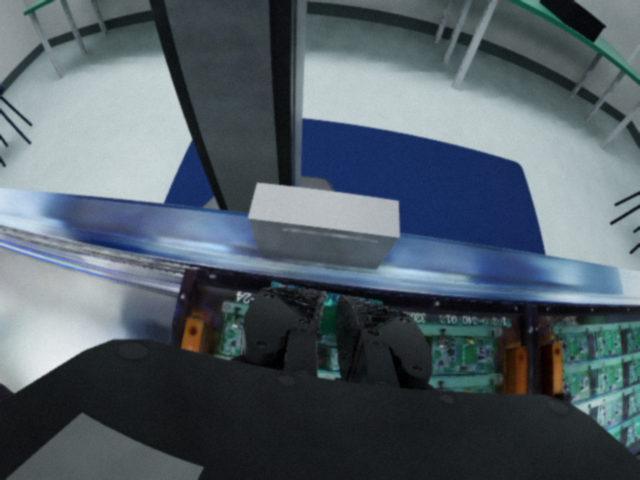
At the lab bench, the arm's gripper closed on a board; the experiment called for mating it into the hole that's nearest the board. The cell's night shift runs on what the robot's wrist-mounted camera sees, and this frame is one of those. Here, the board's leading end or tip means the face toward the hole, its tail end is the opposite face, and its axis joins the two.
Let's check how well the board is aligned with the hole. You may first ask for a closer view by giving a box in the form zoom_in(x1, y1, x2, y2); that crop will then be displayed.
zoom_in(180, 130, 420, 370)
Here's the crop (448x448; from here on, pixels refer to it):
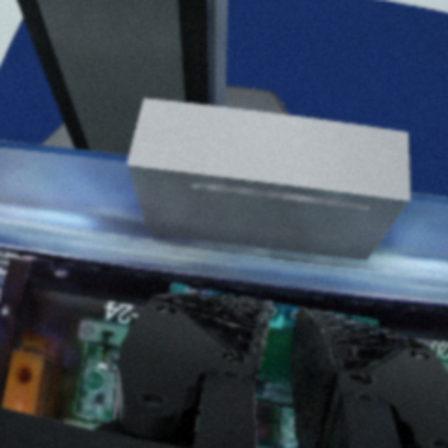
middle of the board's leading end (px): [275, 302]
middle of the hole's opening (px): [281, 195]
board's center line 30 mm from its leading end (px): [259, 396]
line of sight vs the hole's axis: 63°
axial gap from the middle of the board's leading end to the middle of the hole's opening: 45 mm
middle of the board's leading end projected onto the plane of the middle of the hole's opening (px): [287, 176]
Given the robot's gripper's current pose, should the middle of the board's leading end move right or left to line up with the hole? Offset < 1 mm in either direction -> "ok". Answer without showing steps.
left
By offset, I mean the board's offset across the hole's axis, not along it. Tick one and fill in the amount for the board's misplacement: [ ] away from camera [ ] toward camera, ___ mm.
Toward camera, 15 mm
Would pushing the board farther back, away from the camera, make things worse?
No
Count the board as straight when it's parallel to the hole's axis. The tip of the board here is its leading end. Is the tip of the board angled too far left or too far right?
Too far right
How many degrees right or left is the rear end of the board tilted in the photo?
4° left.
